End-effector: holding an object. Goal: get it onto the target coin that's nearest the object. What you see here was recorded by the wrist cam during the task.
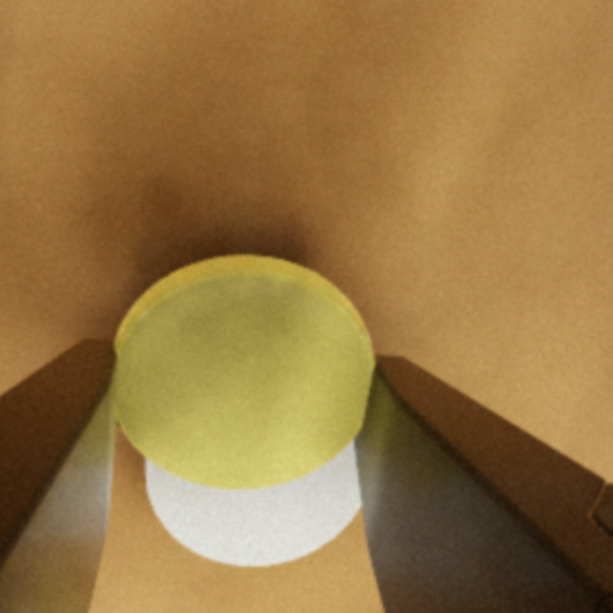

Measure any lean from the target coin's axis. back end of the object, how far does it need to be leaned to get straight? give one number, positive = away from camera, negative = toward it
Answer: -7°

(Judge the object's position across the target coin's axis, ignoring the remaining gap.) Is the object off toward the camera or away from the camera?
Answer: toward the camera

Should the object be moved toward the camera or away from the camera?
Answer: away from the camera

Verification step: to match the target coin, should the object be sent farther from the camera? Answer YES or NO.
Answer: YES

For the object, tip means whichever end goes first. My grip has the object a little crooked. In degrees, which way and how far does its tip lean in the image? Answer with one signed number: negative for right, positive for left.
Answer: -6°

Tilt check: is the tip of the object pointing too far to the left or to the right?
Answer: right

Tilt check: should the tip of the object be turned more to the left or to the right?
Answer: left
